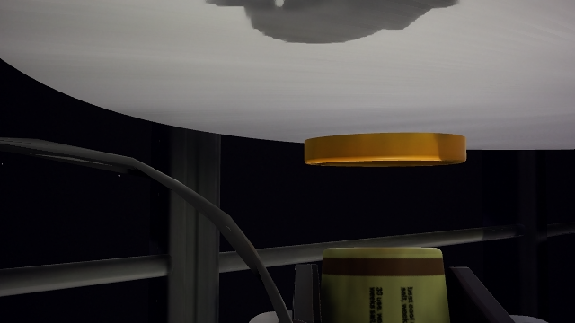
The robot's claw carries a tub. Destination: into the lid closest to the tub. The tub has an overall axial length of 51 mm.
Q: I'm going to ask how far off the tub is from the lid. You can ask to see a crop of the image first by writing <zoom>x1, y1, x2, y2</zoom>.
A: <zoom>250, 53, 520, 323</zoom>
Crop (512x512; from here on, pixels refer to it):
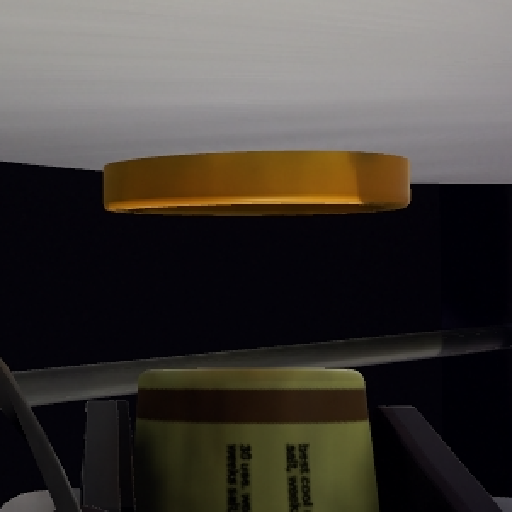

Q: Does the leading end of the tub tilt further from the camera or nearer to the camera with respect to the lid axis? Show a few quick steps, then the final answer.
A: If it were straight, the tub would be seen about 97° from end-on
It's seen about 89° from end-on
Its rear end leans 97 - 89 = 8° nearer to the camera, so its leading end points further from the camera
=> further

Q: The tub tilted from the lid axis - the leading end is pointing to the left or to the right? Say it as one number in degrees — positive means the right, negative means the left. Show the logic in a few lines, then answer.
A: Leading end at [248, 369]
20 mm back along its center line: [252, 491]
If it were straight, that would be at [249, 488]
The difference has a component of 3.8 px to the right
At about 6.07 px/mm, that's 3.8 / 6.07 = 0.6 mm
Its rear end leans asin(0.6 / 20) = 2° that way, so its leading end points to the left
=> -2

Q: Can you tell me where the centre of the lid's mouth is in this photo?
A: [252, 209]

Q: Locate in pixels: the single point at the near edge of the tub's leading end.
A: [247, 368]

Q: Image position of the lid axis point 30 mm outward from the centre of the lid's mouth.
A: [253, 387]

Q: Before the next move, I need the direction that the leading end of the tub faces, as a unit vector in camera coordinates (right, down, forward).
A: [0.00, -0.98, 0.18]

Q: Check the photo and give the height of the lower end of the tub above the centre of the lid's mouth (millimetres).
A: 27.2
